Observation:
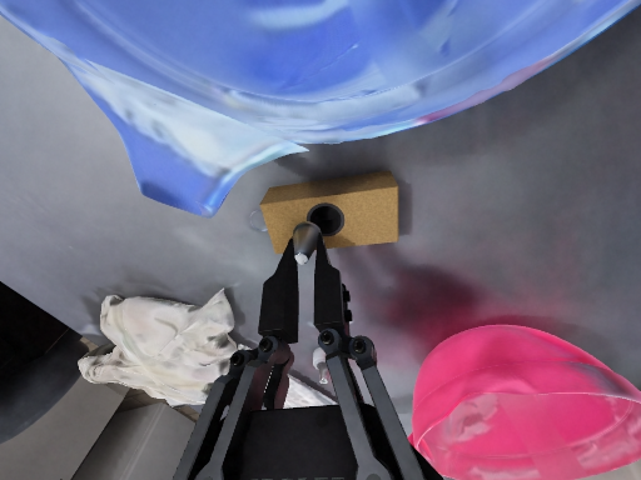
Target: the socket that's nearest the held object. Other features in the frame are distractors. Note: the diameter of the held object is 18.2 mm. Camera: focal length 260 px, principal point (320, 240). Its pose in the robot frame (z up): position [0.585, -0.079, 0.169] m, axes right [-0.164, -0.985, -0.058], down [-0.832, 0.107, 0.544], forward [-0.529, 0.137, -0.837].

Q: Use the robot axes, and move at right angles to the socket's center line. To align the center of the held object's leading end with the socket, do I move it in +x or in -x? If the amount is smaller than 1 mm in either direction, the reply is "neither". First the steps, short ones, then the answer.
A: Move right ≈ 10.0 mm, along [-0.29, -0.96, 0.00]
Move away from the camera ≈ -10.6 mm, along [-0.96, 0.29, 0.00]
x: 10.0 × -0.29 + -10.6 × -0.96 = 7.3 mm
So: +x

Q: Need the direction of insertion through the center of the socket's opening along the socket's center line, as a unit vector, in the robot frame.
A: [0.00, 0.00, -1.00]

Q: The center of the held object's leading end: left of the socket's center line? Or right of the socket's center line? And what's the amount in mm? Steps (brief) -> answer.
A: Leading end at (307, 234), socket at (325, 220)
Gap along the axis ≈ 2.4 mm
Pushed straight in, it lands at (307, 232)
Its miss has a component of 15.9 px left
Scale that way ≈ 1.59 px/mm
Offset = 15.9 / 1.59 = 10.0 mm
So: Left, 10.0 mm

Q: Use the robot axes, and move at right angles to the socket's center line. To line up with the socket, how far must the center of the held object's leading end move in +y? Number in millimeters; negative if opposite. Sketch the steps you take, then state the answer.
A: Move right ≈ 10.0 mm, along [-0.29, -0.96, 0.00]
Move away from the camera ≈ -10.6 mm, along [-0.96, 0.29, 0.00]
y: 10.0 × -0.96 + -10.6 × 0.29 = -12.7 mm
So: -12.7

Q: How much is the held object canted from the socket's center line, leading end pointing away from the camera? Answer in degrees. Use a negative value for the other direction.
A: 5

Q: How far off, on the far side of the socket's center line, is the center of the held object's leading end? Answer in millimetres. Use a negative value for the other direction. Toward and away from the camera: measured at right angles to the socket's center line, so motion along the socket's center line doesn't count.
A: 10.6

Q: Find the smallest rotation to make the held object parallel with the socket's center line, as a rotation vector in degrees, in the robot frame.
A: [0, -5, 0]

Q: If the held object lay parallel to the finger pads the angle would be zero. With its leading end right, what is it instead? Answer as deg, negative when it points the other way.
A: -1

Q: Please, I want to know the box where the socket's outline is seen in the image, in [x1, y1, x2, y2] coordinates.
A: [309, 206, 341, 233]

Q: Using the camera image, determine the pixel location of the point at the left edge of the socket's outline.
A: (309, 218)

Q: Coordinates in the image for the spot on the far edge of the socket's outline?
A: (323, 233)

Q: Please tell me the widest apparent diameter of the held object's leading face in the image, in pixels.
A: 29 px

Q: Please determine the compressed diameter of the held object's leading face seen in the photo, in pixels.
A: 25 px

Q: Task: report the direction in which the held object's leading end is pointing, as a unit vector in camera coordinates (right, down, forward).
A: [0.07, -0.47, 0.88]
